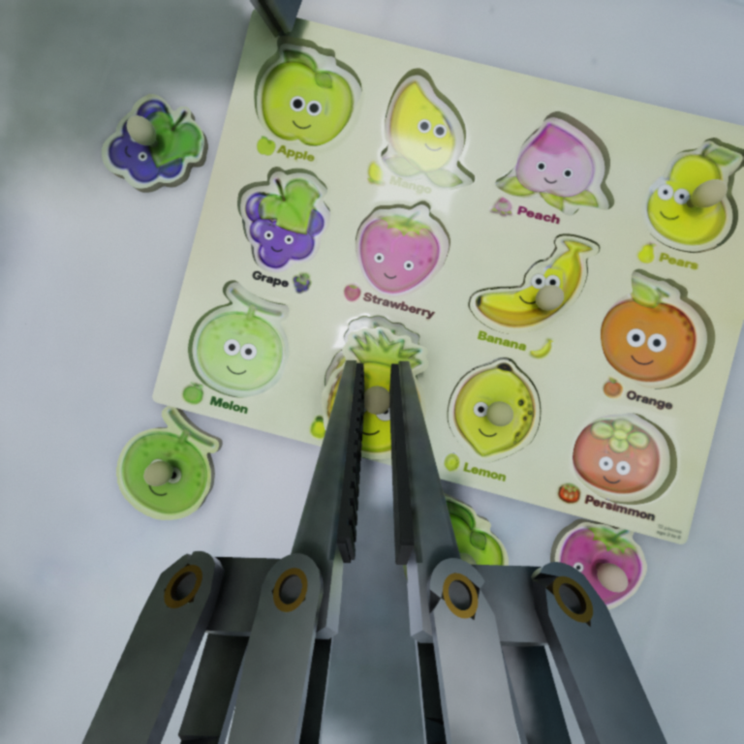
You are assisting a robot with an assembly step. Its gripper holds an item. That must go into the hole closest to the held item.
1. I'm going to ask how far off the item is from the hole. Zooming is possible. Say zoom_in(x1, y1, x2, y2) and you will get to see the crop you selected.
zoom_in(250, 280, 520, 550)
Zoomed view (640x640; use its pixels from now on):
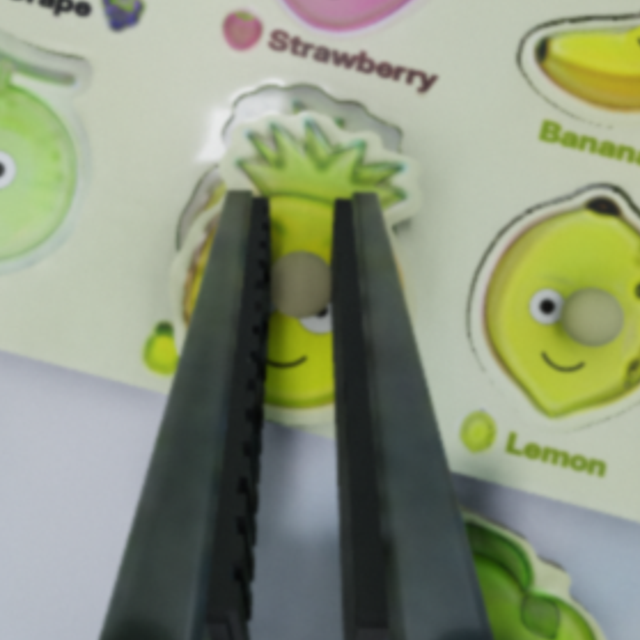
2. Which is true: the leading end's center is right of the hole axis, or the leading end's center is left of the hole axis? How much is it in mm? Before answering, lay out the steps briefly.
Leading end at (298, 267), hole at (295, 223)
Gap along the axis ≈ 14.3 mm
Pushed straight in, it lands at (297, 263)
Its miss has a component of 2.3 px right
Scale that way ≈ 4.36 px/mm
Offset = 2.3 / 4.36 = 0.5 mm
So: 0.5 mm right
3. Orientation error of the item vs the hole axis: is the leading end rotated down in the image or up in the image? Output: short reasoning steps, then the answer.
Leading end at (298, 267)
10 mm back along its center line: (298, 277)
If it were straight, that would be at (299, 272)
The difference has a component of 5.3 px down in the image
At about 5.33 px/mm, that's 5.3 / 5.33 = 1.0 mm
Its back end leans asin(1.0 / 10) = 6° that way, so its leading end points up in the image
So: Up
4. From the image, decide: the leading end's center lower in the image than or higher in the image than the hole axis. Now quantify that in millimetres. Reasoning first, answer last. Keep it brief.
Leading end at (298, 267), hole at (295, 223)
Gap along the axis ≈ 14.3 mm
Pushed straight in, it lands at (297, 263)
Its miss has a component of 39.5 px down in the image
Scale that way ≈ 4.36 px/mm
Offset = 39.5 / 4.36 = 9.1 mm
So: 9.1 mm lower
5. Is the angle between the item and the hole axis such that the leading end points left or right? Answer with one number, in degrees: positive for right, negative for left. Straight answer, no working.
0
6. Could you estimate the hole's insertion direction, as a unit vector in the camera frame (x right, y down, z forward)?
[0.01, 0.01, 1.00]
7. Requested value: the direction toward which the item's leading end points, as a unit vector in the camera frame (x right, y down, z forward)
[0.01, -0.09, 1.00]
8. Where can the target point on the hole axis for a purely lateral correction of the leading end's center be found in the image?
(295, 223)
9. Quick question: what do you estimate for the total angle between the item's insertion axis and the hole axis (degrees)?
6
